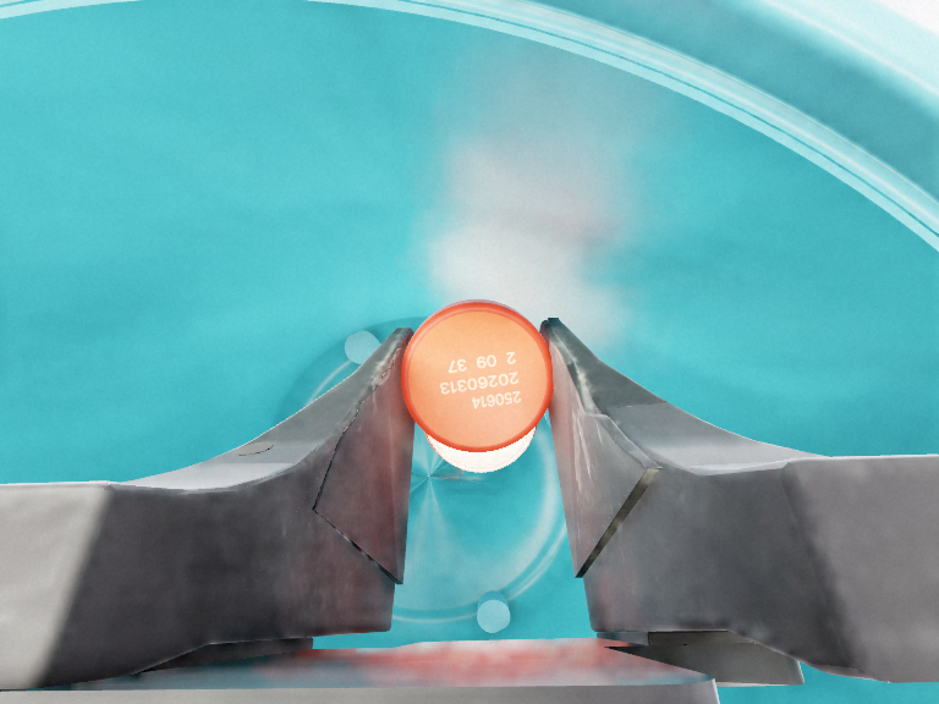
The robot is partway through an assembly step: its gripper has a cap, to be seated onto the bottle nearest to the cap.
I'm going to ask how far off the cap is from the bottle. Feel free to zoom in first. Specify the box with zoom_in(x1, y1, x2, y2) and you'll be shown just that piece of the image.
zoom_in(320, 270, 660, 610)
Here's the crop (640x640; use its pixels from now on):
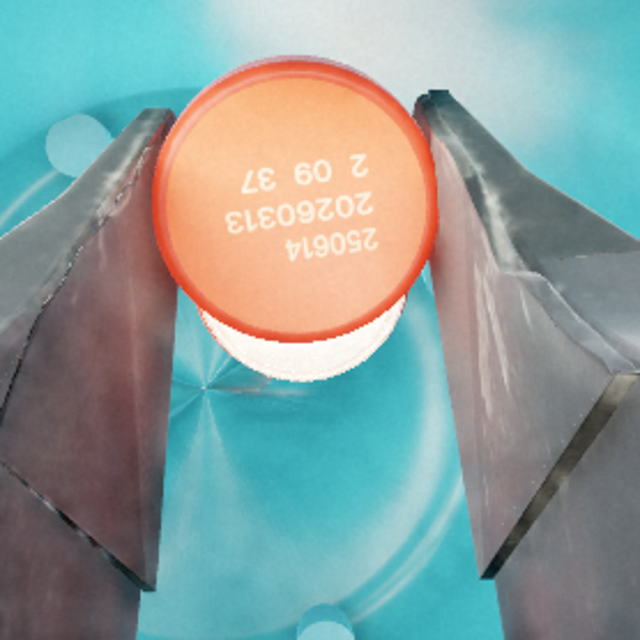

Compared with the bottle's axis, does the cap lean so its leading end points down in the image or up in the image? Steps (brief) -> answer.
Leading end at [294, 191]
10 mm back along its center line: [296, 205]
If it were straight, that would be at [296, 194]
The difference has a component of 11.3 px down in the image
At about 7.36 px/mm, that's 11.3 / 7.36 = 1.5 mm
Its back end leans asin(1.5 / 10) = 9° that way, so its leading end points up in the image
So: Up

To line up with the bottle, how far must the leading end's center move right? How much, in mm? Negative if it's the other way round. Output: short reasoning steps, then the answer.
Leading end at [294, 191], bottle at [301, 279]
Gap along the axis ≈ 23.7 mm
Pushed straight on, it lands at [292, 184]
Its miss has a component of 9.0 px left
Scale that way ≈ 5.81 px/mm
Offset = 9.0 / 5.81 = 1.5 mm
So: 1.5

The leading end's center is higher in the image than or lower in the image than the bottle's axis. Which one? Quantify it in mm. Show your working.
Leading end at [294, 191], bottle at [301, 279]
Gap along the axis ≈ 23.7 mm
Pushed straight on, it lands at [292, 184]
Its miss has a component of 94.4 px up in the image
Scale that way ≈ 5.81 px/mm
Offset = 94.4 / 5.81 = 16.2 mm
So: 16.2 mm higher
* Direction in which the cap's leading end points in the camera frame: [0.00, -0.16, 0.99]
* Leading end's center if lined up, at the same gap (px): [305, 301]
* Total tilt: 9°
